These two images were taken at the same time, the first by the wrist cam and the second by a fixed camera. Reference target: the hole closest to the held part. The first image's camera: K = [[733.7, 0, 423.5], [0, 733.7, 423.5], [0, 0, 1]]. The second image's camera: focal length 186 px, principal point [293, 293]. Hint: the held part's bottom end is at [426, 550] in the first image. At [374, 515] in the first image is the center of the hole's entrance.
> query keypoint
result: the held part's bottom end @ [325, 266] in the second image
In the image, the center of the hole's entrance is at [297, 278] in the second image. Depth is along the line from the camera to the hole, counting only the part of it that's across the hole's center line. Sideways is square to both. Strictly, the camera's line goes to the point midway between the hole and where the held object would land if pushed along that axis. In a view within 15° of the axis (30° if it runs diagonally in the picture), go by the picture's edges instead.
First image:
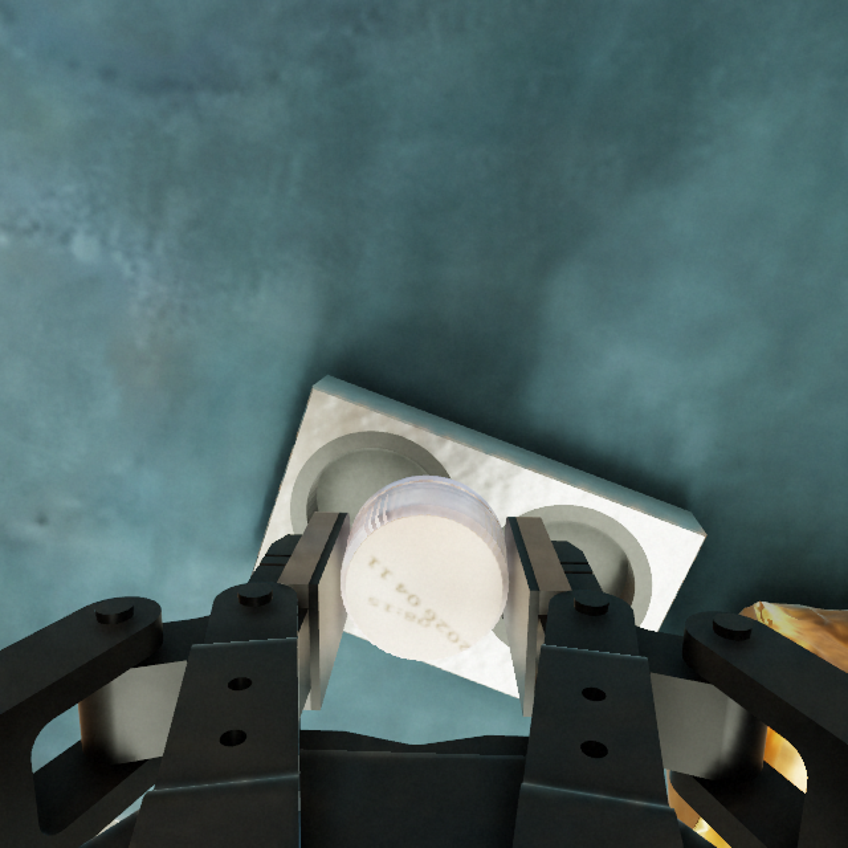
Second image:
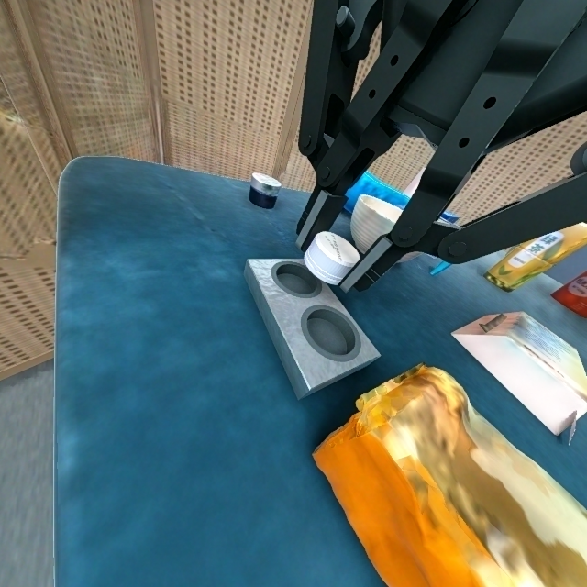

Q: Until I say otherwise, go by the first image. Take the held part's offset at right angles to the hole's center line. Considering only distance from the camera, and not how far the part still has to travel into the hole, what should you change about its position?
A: Move it farther from the camera

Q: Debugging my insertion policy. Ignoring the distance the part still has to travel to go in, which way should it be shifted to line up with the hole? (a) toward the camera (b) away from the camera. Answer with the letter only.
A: b

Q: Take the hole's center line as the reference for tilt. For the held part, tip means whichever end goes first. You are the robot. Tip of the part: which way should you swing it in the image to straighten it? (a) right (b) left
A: a

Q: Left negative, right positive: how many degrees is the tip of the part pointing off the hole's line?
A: -4.4°

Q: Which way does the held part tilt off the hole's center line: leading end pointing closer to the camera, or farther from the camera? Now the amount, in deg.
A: Farther, 2.5°

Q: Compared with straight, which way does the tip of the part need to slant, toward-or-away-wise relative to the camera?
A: Toward the camera
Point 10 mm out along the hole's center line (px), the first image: [367, 530]
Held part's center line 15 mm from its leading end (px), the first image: [425, 581]
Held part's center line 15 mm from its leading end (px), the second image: [338, 249]
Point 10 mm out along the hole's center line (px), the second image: [302, 268]
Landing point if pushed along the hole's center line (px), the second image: [312, 289]
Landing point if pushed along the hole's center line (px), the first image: [436, 512]

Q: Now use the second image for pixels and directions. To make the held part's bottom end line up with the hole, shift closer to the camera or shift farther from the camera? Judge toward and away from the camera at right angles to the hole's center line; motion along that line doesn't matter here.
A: Farther
